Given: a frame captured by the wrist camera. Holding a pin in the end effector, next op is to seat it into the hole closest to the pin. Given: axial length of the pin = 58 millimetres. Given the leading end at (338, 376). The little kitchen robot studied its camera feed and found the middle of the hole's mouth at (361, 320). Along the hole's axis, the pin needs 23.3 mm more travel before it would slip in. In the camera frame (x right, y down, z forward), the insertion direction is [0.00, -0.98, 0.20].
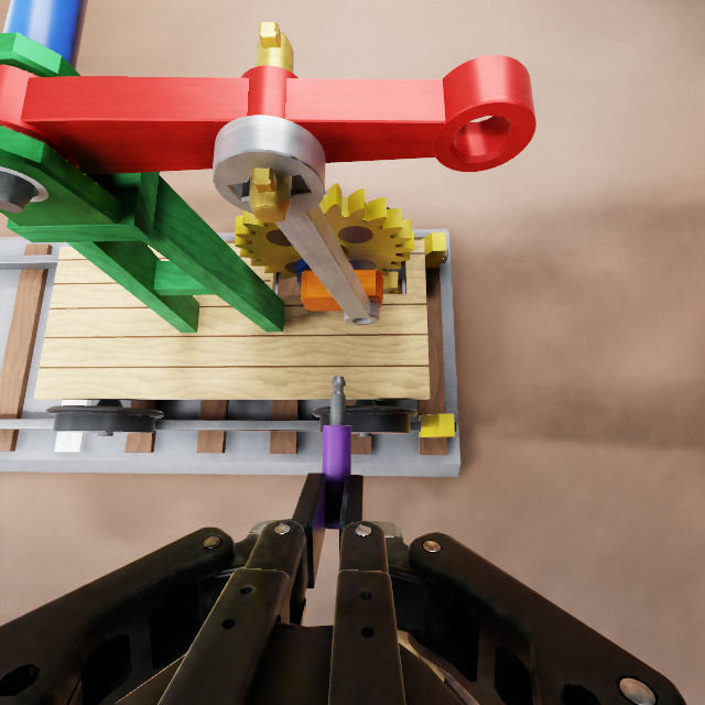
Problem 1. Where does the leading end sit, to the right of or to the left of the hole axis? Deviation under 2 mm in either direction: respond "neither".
left
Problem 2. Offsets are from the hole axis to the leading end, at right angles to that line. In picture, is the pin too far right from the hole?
No
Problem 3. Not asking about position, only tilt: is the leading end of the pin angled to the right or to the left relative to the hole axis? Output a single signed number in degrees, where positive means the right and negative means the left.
+0.5
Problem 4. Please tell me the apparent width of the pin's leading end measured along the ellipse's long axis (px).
13 px
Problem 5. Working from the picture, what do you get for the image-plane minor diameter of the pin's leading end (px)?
2 px
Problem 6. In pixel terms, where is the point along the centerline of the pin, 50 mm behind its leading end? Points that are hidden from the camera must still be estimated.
(336, 505)
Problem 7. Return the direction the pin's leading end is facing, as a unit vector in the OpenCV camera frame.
[0.01, -0.98, 0.19]
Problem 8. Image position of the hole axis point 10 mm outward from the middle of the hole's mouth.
(361, 344)
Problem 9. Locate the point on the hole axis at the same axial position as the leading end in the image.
(361, 376)
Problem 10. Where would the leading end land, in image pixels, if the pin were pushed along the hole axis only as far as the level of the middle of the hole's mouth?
(339, 321)
